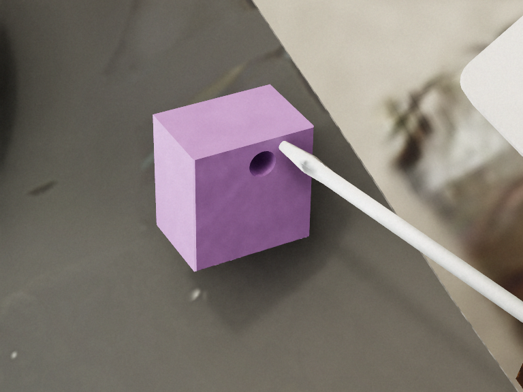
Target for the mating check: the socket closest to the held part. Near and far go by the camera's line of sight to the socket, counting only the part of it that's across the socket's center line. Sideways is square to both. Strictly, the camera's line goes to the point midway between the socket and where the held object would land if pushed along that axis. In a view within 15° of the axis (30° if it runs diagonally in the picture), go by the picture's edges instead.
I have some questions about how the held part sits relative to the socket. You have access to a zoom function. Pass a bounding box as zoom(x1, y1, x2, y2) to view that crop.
zoom(240, 50, 400, 210)
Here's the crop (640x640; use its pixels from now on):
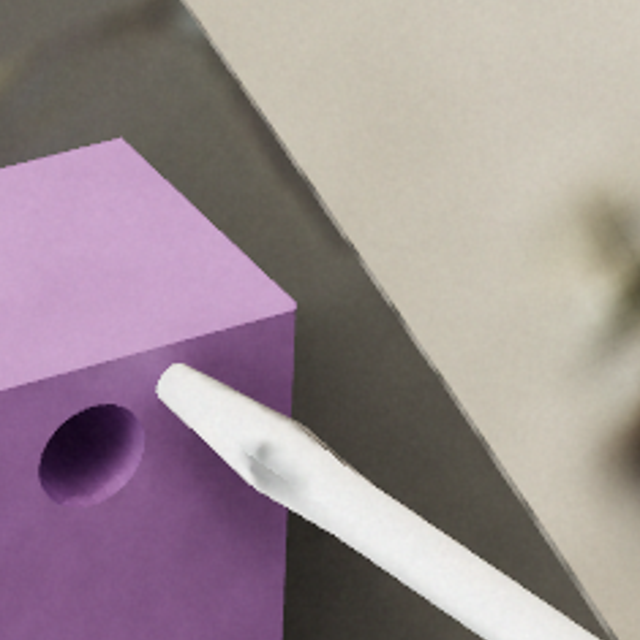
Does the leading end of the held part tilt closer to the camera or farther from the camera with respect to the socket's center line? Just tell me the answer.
Closer
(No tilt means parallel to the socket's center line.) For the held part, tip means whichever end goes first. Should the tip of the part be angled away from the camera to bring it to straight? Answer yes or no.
yes
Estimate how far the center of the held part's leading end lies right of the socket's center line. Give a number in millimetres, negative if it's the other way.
8
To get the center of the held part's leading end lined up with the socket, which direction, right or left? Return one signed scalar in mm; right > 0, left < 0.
-8
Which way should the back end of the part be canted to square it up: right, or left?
It should be canted left.
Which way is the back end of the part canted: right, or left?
It's canted right.
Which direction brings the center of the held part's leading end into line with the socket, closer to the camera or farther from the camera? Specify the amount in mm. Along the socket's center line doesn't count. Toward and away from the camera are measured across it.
Farther, 1 mm
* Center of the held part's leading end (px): (172,381)
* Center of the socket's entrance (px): (92,456)
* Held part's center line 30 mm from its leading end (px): (464,582)
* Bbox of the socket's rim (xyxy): [39, 404, 144, 507]
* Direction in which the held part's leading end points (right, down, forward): [-0.67, -0.49, 0.57]
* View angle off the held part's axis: 55°
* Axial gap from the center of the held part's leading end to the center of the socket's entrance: 1 mm
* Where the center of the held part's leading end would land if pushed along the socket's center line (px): (164,373)
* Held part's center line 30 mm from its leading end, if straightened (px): (383,591)
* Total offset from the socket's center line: 8 mm
